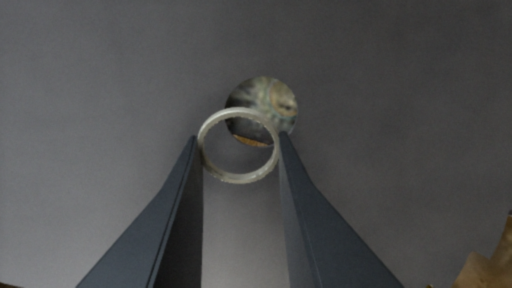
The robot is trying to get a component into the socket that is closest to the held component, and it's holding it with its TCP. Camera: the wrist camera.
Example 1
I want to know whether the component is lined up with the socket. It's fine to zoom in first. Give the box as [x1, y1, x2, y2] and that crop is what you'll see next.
[120, 30, 340, 250]
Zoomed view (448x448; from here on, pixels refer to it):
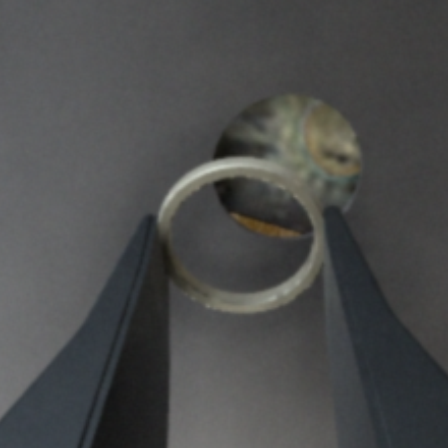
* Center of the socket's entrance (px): [288, 170]
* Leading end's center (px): [242, 234]
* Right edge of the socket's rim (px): [362, 153]
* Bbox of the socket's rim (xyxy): [212, 94, 362, 240]
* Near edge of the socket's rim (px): [271, 95]
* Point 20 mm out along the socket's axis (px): [300, 203]
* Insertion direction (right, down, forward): [-0.09, -0.37, 0.92]
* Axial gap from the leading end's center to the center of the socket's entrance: 16.8 mm
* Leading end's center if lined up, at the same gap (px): [298, 197]
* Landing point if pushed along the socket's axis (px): [239, 204]
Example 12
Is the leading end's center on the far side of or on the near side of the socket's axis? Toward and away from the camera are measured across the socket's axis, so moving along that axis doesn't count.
Far side
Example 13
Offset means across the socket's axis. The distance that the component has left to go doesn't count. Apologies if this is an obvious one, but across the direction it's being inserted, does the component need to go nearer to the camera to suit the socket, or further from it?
nearer
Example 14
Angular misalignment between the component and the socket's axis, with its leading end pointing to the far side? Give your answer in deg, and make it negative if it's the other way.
-7
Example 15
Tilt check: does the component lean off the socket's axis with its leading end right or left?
Right
